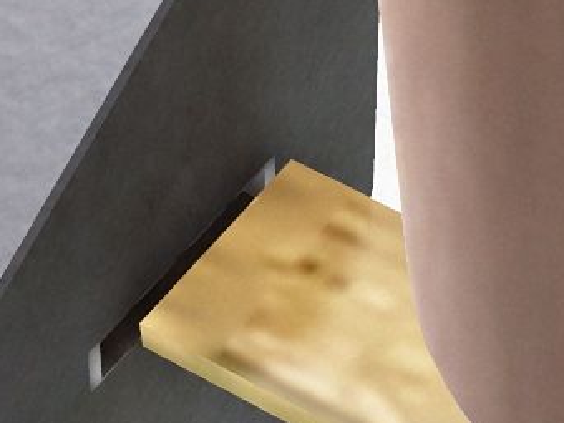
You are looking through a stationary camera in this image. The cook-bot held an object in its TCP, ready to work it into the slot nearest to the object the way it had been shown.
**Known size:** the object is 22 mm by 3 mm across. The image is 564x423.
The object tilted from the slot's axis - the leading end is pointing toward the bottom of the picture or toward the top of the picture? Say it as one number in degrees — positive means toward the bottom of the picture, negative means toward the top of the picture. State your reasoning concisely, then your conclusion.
Leading end at [218, 251]
10 mm back along its center line: [313, 299]
If it were straight, that would be at [313, 304]
The difference has a component of 3.6 px toward the top of the picture
At about 11.84 px/mm, that's 3.6 / 11.84 = 0.3 mm
Its rear end leans asin(0.3 / 10) = 2° that way, so its leading end points toward the bottom of the picture
Final answer: 2

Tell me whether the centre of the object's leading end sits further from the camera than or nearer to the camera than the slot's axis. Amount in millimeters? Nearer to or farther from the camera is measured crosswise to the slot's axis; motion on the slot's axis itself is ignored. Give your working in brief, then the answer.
Leading end at [218, 251], slot at [184, 271]
Gap along the axis ≈ 2.2 mm
Pushed straight in, it lands at [197, 239]
Its miss has a component of 4.3 px nearer to the camera
Scale that way ≈ 4.49 px/mm
Offset = 4.3 / 4.49 = 1.0 mm
Final answer: Nearer, 1.0 mm

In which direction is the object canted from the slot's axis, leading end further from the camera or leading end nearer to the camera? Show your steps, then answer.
If it were straight, the object would be seen about 68° from end-on
It's seen about 65° from end-on
Its rear end leans 68 - 65 = 3° nearer to the camera, so its leading end points further from the camera
Final answer: Further

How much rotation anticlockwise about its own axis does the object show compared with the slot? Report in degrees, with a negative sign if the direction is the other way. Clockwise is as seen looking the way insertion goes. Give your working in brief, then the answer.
Across its leading end, its midline runs from [141, 334] to [292, 170]
Matched to the slot, that would run from [141, 333] to [292, 171]
So it's rolled about 1° anticlockwise
Final answer: 1

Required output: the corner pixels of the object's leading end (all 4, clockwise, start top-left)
[291, 158], [293, 181], [142, 346], [139, 323]
